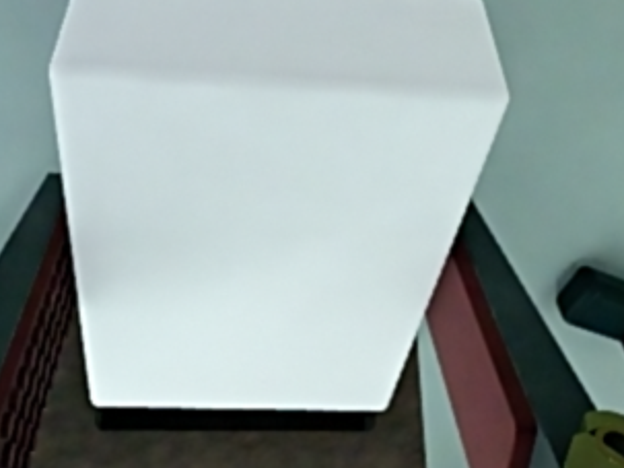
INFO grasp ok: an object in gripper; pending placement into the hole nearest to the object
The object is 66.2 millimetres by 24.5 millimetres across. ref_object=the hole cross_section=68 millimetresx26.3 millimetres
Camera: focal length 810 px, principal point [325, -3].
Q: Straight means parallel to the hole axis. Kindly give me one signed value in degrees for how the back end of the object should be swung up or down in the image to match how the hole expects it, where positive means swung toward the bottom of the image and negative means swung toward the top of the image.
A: +15°
